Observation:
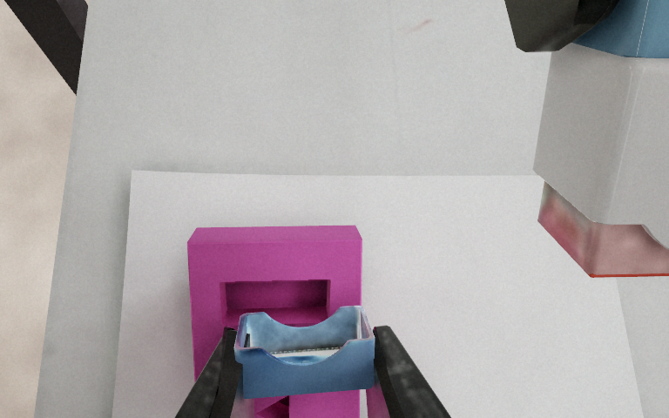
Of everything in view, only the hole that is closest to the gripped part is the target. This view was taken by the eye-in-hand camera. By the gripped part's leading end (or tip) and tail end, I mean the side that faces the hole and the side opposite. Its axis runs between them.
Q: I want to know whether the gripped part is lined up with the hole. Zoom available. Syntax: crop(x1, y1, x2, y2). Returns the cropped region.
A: crop(170, 128, 460, 418)
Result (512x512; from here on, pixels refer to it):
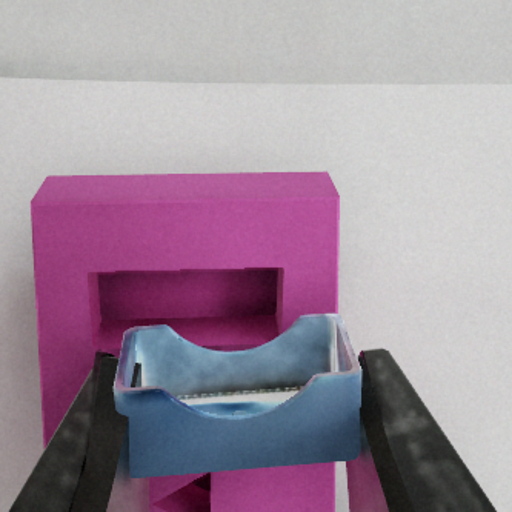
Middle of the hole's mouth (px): [187, 308]
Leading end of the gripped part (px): [235, 358]
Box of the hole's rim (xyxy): [87, 267, 283, 349]
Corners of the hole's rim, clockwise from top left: [87, 272], [283, 267], [283, 343], [90, 349]
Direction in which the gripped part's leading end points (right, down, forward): [-0.09, -0.21, 0.97]
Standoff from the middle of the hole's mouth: 17 mm
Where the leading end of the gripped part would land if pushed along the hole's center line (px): [232, 301]

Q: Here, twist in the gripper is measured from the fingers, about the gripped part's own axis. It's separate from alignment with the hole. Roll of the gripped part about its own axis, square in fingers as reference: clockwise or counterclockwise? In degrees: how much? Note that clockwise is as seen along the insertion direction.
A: Counterclockwise, 1°

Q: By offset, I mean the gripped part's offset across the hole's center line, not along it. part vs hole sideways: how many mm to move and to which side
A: 6 mm, left

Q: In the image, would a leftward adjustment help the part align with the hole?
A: Yes

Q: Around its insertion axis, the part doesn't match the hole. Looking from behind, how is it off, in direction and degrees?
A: Counter-clockwise by 2°

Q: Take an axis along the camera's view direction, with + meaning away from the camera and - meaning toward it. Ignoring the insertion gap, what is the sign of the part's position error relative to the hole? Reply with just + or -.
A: -

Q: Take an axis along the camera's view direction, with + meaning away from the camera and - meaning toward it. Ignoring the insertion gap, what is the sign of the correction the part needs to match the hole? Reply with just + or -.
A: +
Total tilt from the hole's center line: 1°
